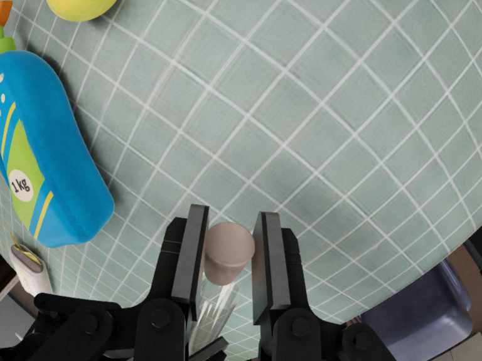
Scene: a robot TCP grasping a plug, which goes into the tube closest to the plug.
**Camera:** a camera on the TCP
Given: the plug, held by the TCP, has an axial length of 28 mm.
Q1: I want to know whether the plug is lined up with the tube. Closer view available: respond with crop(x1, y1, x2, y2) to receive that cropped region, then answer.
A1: crop(140, 210, 270, 340)
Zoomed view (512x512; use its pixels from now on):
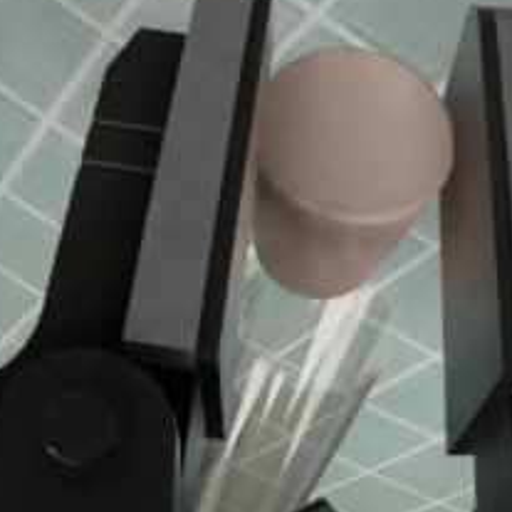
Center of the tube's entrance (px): [317, 317]
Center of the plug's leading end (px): [317, 241]
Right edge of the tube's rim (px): [385, 342]
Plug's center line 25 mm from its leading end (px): [351, 141]
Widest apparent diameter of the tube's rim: 144 px
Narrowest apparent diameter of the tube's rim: 114 px
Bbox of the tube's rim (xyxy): [246, 260, 387, 379]
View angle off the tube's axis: 35°
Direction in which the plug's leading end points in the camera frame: [-0.20, 0.69, 0.69]
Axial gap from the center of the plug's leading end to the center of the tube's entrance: 4.8 mm
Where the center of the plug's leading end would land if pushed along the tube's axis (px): [309, 263]

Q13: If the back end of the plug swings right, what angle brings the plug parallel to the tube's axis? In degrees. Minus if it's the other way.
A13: 0

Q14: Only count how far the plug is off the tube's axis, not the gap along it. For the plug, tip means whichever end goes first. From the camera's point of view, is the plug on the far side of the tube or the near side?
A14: The far side

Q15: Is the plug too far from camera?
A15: Yes

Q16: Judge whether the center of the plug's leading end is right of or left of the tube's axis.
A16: Left

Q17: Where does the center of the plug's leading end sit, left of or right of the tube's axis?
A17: Left

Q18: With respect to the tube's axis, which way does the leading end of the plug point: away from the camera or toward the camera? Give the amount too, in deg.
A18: Away, 14°

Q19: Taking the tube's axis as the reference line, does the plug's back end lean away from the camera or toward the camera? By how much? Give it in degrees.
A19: Toward, 14°
